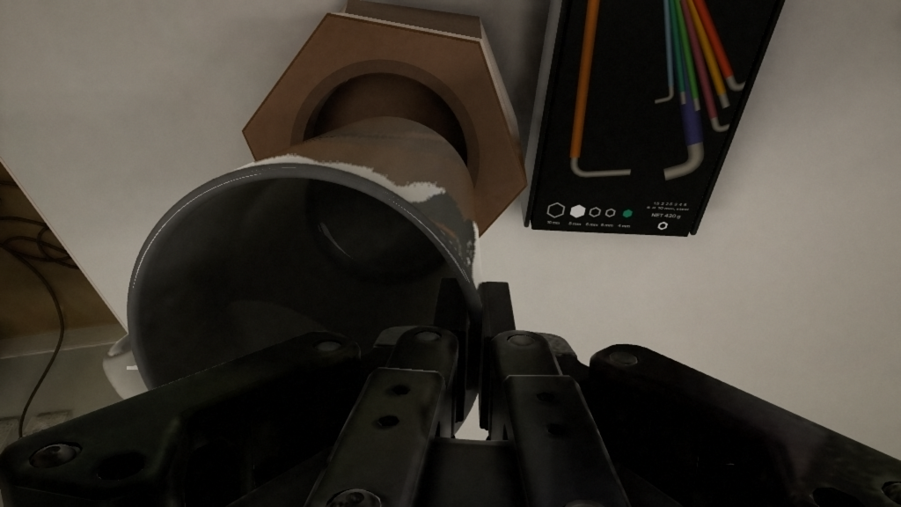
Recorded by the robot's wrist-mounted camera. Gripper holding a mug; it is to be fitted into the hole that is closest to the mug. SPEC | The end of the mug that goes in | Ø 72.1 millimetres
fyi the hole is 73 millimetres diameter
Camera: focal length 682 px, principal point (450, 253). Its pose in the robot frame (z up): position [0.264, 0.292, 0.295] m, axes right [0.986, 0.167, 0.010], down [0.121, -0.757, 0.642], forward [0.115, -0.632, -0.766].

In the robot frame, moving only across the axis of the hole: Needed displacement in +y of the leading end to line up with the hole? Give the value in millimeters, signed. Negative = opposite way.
10.6

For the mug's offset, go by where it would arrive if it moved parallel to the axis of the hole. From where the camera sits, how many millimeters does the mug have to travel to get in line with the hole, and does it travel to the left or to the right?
6.2 mm, to the left

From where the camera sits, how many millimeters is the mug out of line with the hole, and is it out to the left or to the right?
6.2 mm, to the right

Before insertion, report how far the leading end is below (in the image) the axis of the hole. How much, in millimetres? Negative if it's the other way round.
12.8

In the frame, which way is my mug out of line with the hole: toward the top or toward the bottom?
bottom

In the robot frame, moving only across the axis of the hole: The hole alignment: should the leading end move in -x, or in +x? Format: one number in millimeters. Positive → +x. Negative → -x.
-8.0

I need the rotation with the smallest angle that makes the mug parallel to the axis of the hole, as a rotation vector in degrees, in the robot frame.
[0, 0, 0]

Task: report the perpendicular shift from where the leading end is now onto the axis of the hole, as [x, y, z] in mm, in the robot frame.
[-8.0, 10.6, -5.0]

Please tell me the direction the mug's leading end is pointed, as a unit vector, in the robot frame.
[0.14, -0.34, -0.93]

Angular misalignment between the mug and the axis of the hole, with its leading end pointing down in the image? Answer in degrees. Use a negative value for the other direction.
0
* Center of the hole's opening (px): (384, 158)
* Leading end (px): (389, 202)
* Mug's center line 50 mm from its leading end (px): (366, 240)
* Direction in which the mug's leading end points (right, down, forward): [0.07, -0.33, 0.94]
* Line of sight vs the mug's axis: 18°

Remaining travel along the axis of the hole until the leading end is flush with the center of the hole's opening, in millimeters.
Hard to tell when looking along the axis: roughly 23 to 54 mm. A side view would settle it.
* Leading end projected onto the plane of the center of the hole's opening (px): (398, 187)
